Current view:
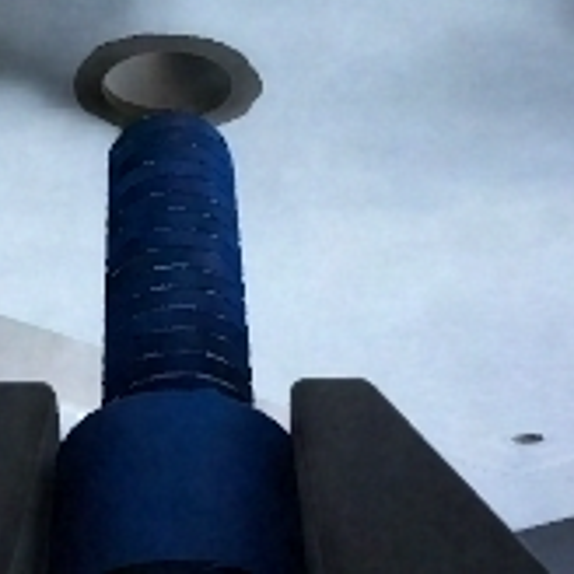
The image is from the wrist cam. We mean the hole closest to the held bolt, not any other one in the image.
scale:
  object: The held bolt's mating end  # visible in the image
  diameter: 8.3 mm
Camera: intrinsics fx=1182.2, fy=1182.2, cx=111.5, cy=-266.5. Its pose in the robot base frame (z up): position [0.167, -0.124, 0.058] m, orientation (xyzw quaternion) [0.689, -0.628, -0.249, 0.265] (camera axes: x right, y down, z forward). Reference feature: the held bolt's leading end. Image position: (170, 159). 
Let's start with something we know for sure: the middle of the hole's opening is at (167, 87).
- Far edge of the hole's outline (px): (168, 121)
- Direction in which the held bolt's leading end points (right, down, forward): [0.03, -0.44, 0.90]
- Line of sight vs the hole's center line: 59 degrees
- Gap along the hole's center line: 4 mm
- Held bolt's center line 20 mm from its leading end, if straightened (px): (180, 510)
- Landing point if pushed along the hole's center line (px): (169, 101)
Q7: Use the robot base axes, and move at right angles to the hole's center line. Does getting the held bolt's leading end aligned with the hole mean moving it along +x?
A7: Yes
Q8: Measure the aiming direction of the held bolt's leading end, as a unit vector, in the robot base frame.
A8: [-0.28, -0.04, -0.96]
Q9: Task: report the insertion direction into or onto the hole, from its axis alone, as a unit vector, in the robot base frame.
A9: [0.00, 0.00, -1.00]
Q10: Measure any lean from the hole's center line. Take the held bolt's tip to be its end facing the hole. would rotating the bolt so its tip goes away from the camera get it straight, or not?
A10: no
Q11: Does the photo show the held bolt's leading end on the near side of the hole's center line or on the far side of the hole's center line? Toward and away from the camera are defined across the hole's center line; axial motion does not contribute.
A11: Far side
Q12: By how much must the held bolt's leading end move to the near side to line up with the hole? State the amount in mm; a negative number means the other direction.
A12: 2
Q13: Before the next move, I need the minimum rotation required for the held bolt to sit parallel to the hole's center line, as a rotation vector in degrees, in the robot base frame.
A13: [3, -16, 0]
